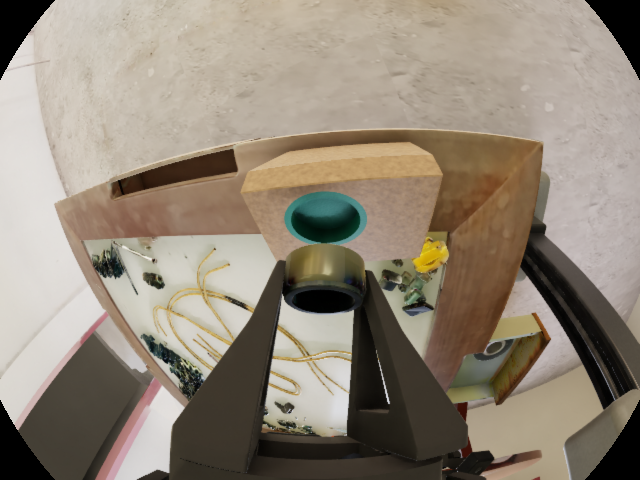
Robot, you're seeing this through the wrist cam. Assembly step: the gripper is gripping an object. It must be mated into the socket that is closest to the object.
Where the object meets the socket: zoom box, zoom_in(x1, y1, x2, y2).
zoom_in(230, 140, 410, 320)
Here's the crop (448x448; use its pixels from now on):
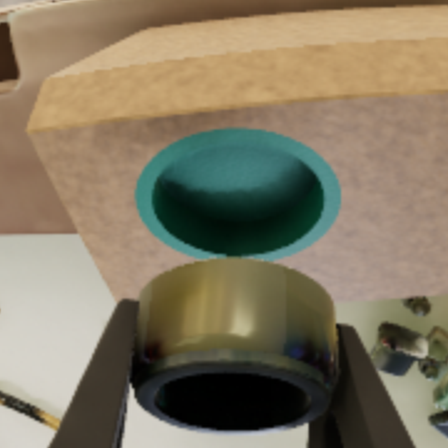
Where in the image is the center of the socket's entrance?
(238, 204)
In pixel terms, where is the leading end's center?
(235, 311)
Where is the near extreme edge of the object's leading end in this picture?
(236, 253)
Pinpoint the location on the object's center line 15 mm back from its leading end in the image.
(232, 389)
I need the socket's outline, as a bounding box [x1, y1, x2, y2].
[151, 141, 324, 255]
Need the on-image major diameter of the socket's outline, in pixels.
173 px
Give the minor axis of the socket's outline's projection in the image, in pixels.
114 px
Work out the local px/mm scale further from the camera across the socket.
3.1
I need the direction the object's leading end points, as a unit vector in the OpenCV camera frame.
[0.04, -0.80, 0.59]
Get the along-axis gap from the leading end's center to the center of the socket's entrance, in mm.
29.9 mm
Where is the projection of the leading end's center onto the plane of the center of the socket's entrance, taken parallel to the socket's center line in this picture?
(237, 187)
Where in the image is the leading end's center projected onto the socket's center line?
(236, 326)
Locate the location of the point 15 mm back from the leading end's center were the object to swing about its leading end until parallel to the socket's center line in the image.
(234, 388)
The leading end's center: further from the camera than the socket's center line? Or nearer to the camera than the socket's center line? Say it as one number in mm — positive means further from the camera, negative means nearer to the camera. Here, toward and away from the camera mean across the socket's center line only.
-5.5
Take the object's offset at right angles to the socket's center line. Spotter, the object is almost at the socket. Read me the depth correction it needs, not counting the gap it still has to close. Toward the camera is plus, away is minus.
-5.5 mm
